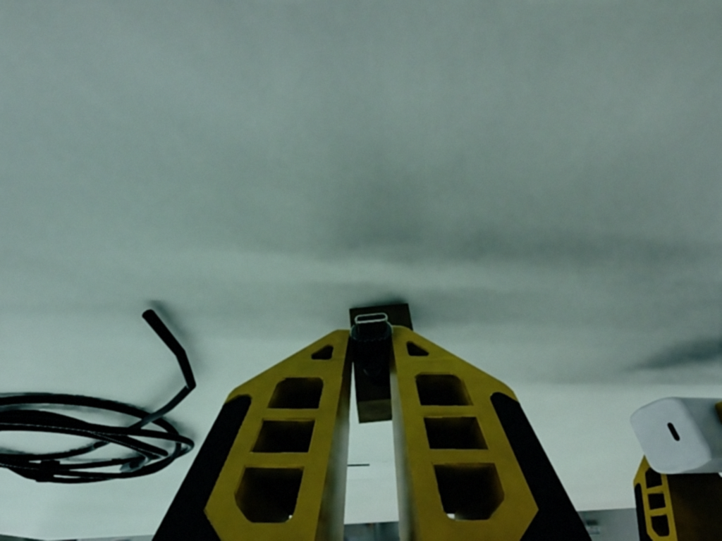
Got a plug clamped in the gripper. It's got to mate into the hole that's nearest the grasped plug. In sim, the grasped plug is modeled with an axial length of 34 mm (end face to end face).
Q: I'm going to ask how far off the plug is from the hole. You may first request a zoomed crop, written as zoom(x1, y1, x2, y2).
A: zoom(300, 300, 440, 440)
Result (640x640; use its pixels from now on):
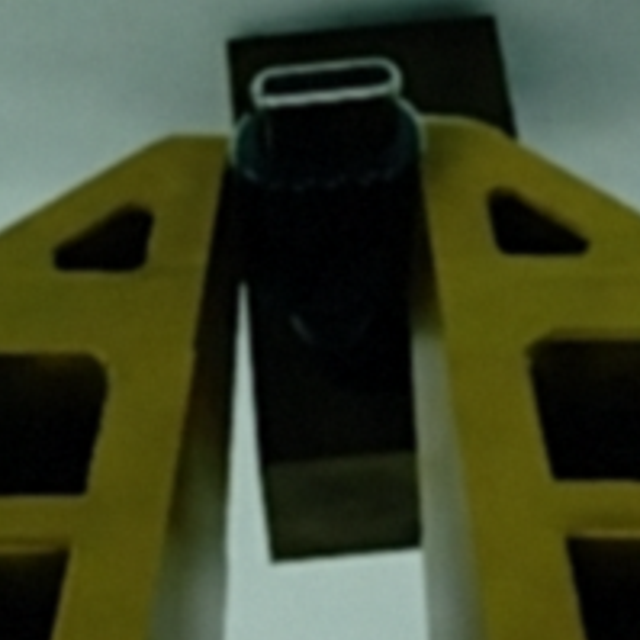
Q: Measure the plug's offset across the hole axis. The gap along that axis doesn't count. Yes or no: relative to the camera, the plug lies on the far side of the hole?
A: No
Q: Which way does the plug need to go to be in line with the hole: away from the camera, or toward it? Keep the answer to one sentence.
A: It needs to go away from the camera.
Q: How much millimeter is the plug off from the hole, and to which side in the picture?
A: 5 mm to the left
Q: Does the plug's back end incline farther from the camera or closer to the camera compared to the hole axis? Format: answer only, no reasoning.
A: Closer
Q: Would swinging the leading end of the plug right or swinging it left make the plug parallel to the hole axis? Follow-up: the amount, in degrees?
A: 0.1 degrees right
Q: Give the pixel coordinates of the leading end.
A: (332, 319)
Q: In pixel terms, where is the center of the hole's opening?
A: (404, 342)
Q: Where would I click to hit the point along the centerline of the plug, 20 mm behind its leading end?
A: (328, 194)
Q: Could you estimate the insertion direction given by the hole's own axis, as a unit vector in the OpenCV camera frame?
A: [0.04, 0.62, 0.78]
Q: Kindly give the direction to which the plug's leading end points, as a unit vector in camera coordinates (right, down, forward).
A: [0.03, 0.60, 0.80]
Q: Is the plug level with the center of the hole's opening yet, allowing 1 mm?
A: No
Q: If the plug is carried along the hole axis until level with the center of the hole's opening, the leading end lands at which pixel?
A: (333, 387)
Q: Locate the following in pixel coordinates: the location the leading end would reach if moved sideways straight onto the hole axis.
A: (408, 272)
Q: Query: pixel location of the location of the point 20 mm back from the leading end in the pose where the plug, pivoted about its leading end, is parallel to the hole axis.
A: (328, 186)
